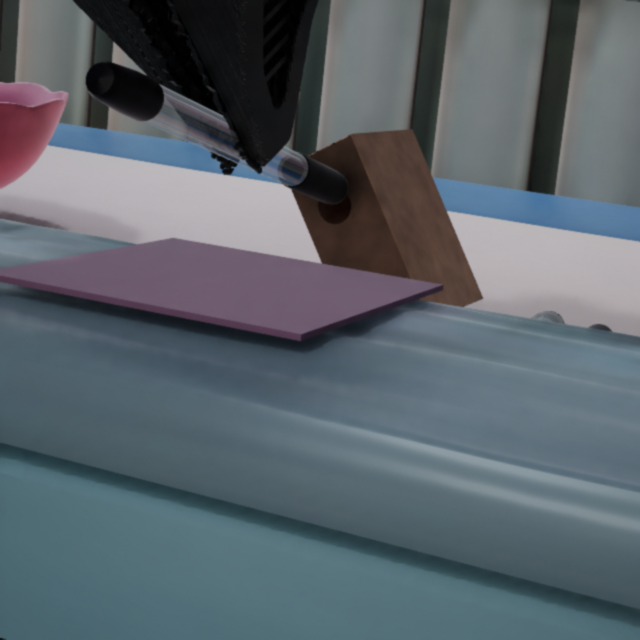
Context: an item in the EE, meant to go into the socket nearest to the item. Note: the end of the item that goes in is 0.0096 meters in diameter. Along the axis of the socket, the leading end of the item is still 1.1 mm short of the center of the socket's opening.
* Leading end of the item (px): (334, 189)
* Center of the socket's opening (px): (334, 206)
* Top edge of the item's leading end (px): (333, 173)
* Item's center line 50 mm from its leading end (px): (257, 152)
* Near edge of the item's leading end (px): (350, 186)
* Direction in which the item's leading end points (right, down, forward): [0.40, 0.10, 0.91]
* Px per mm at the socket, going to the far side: 3.2
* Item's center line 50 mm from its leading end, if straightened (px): (250, 201)
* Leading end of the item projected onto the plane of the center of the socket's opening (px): (336, 188)
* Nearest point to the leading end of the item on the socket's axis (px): (332, 206)

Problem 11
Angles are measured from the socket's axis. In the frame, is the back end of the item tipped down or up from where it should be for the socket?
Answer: up

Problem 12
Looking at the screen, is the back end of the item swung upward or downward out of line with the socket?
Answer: upward

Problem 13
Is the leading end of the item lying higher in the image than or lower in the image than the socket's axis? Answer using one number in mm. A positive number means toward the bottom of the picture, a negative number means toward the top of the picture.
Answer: -5

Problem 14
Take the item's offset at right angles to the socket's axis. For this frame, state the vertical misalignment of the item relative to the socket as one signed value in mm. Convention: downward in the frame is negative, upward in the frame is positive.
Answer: +5 mm

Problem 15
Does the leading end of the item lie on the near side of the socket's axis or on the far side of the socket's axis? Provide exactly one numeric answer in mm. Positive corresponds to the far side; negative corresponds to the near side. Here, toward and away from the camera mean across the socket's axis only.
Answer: -2

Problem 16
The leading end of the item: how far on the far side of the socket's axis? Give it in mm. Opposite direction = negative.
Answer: -2

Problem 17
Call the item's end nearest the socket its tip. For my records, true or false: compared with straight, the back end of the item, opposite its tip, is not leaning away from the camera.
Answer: True

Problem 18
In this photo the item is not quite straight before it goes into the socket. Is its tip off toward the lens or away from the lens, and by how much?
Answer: Away from the lens, 4°
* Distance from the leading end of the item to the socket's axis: 5 mm
